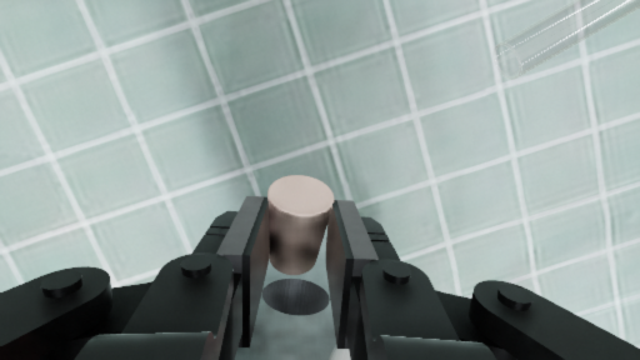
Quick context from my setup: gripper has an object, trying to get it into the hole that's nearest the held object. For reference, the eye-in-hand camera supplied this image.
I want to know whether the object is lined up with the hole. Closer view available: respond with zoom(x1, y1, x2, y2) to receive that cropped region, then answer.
zoom(250, 110, 500, 360)
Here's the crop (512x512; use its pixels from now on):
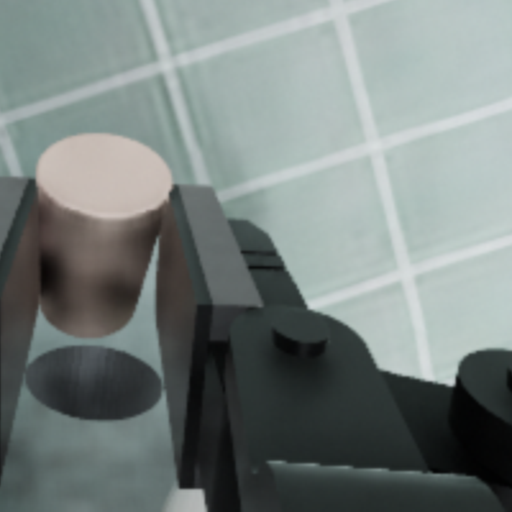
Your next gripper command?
Tilt the object's back end 24 deg to the far side, pivoting on its leading end. Move the object 2.7 mm right and 6.9 mm to the near side. Then slide it straight in.
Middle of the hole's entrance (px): [94, 379]
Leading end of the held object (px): [87, 300]
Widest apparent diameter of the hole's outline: 138 px
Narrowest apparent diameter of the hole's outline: 75 px
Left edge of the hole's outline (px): [25, 371]
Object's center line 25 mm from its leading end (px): [104, 181]
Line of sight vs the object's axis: 42 deg
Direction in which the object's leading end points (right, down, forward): [-0.14, 0.81, 0.58]
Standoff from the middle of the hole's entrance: 9.8 mm
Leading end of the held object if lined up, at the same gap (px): [101, 321]
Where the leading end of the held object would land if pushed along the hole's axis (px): [80, 355]
